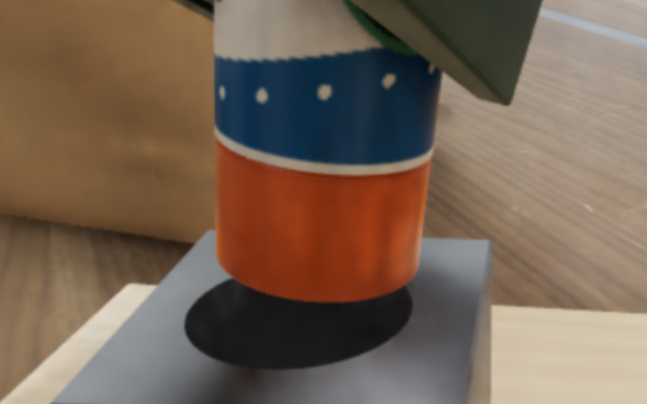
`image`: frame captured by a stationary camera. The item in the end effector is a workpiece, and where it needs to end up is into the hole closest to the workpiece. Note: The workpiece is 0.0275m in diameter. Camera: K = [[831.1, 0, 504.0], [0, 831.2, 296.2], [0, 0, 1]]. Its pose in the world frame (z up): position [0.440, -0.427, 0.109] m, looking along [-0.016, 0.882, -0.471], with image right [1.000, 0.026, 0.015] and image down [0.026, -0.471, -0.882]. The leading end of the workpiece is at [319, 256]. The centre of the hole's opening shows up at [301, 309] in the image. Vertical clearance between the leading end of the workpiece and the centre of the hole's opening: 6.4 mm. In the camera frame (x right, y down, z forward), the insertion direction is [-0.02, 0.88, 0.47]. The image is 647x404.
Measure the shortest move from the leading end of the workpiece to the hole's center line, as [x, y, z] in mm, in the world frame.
[-2.4, -3.5, 0.0]

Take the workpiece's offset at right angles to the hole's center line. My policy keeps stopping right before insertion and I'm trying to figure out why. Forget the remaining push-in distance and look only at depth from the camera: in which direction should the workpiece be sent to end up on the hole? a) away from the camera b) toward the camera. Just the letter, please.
b

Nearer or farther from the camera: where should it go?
nearer

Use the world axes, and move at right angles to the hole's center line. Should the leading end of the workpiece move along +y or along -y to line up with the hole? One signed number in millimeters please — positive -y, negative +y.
+3.5

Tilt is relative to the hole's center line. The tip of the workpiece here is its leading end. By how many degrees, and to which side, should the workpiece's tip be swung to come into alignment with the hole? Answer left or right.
8 degrees, right

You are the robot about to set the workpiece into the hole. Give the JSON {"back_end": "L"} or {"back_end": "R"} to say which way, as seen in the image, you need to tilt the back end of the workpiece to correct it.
{"back_end": "L"}

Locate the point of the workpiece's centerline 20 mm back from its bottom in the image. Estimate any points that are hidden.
[328, 115]

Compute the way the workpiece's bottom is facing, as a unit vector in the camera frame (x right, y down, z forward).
[-0.15, 0.88, 0.44]

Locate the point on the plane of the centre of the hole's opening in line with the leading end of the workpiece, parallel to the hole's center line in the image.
[323, 297]

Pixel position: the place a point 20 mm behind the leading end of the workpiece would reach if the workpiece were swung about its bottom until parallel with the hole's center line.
[305, 114]
